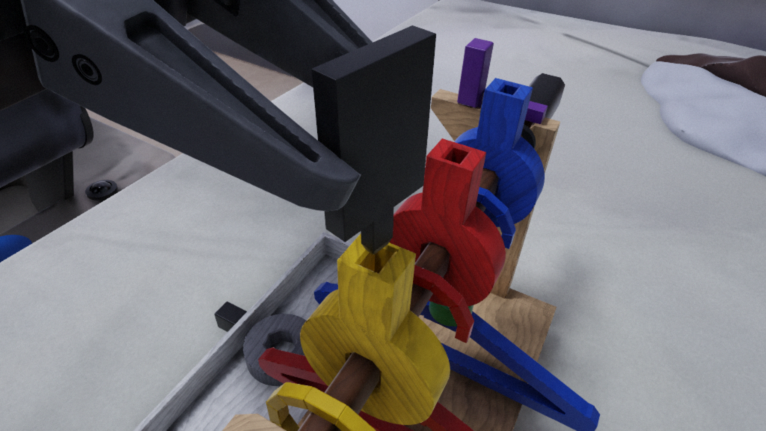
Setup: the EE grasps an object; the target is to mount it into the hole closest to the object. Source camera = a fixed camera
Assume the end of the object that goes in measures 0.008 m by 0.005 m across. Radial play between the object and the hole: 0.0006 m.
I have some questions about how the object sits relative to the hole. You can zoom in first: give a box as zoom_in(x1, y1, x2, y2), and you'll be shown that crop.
zoom_in(290, 130, 450, 290)
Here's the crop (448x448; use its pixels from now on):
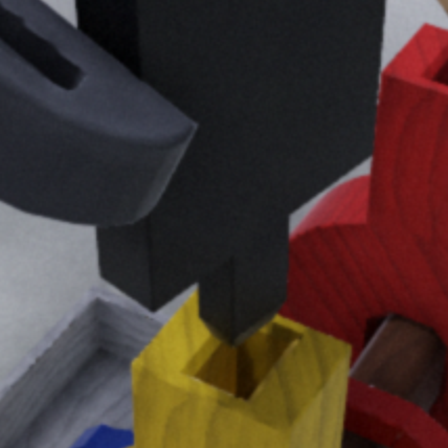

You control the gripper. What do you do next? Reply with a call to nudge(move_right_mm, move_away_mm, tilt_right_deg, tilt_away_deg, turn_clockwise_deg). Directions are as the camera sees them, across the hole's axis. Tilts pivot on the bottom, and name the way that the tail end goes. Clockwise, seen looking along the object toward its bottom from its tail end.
nudge(0.1, -0.5, 1, 1, -14)

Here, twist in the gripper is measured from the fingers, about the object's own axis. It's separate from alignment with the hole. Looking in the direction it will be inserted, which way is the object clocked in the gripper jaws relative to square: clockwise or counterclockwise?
Clockwise

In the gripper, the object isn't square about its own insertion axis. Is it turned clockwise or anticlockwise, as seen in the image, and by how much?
clockwise, 15°
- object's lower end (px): (242, 327)
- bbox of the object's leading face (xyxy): [203, 299, 281, 356]
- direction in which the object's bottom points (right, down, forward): [-0.01, 0.74, 0.67]
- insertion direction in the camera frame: [-0.04, 0.76, 0.65]
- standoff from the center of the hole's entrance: 3 mm
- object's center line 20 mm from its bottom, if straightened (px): (248, 169)
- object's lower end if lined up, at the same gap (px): (243, 330)
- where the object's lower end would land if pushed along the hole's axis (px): (241, 350)
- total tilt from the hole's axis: 2 degrees
